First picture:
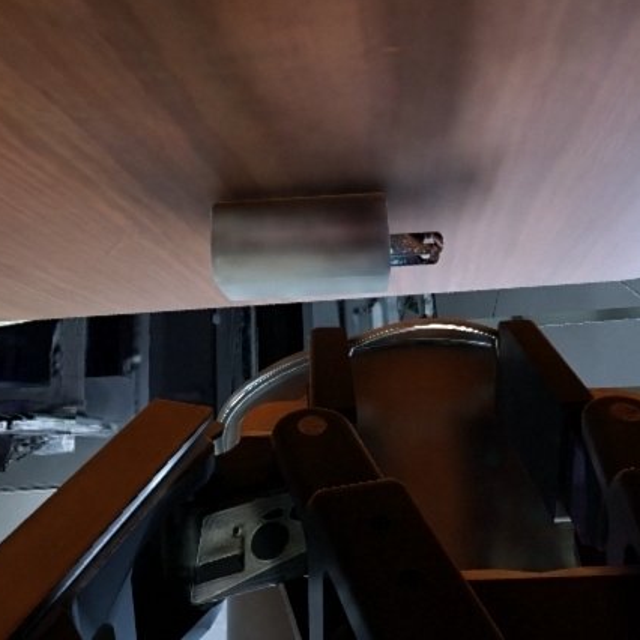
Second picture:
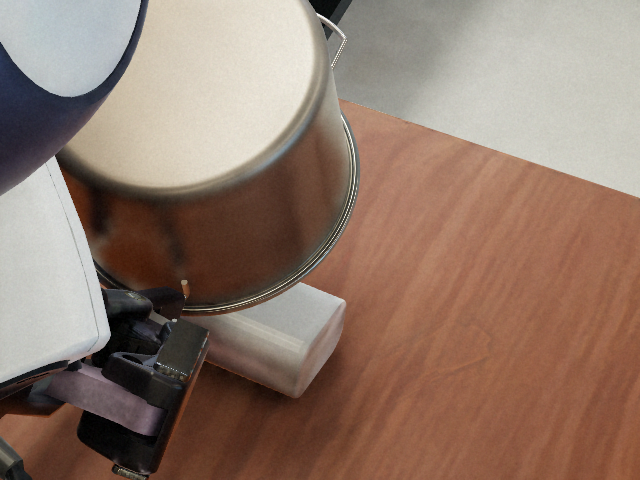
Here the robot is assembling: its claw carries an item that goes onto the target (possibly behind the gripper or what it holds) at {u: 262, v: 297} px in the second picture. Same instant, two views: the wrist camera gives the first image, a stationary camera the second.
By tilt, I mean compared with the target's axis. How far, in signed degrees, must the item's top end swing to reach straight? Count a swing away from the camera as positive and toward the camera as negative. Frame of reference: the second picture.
+21.7°
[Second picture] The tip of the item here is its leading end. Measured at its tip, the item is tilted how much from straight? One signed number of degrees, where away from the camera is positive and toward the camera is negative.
+21.7°
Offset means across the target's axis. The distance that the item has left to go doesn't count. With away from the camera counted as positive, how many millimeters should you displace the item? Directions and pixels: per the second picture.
-7.8 mm
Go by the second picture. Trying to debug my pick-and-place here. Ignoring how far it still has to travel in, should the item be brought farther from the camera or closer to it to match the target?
Closer
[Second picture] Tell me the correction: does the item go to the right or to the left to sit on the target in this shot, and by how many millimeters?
To the right, 21.4 millimeters
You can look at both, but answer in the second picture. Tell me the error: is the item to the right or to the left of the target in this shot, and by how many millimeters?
To the left, 21.4 millimeters
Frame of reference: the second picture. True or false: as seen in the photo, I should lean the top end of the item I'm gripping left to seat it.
False
